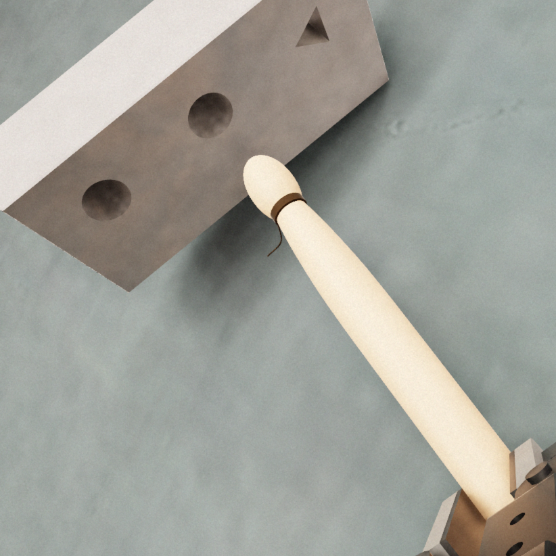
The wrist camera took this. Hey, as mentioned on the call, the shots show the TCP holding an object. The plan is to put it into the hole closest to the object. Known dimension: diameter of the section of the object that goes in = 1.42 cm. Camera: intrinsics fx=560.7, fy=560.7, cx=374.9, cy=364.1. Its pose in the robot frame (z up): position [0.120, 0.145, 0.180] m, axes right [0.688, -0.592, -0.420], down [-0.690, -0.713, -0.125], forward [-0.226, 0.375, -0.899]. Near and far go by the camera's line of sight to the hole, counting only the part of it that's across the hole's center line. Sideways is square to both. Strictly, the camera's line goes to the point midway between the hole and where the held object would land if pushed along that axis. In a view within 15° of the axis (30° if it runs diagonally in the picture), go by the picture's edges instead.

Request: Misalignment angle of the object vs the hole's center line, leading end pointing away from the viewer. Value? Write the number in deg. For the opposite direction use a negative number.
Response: -9
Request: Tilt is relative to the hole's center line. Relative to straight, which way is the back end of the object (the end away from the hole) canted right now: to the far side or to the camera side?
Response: Far side
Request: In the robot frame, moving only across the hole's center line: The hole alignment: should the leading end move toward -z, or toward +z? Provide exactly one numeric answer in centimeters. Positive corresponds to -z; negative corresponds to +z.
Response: -0.20
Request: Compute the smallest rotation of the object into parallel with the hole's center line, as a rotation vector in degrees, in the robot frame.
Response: [-8, 0, 5]
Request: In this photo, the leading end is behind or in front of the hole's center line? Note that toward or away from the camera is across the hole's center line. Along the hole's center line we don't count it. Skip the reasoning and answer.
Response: behind
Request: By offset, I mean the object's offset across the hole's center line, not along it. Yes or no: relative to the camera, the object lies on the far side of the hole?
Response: Yes
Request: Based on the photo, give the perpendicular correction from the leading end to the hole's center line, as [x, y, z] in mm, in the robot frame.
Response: [0.0, 0.0, 2.0]
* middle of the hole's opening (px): (210, 116)
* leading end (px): (252, 161)
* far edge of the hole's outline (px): (224, 131)
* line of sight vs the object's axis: 54 degrees
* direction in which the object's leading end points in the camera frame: [-0.58, -0.78, 0.22]
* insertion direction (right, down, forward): [-0.59, -0.71, 0.38]
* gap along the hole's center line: 2.32 cm
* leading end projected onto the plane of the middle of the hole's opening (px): (215, 119)
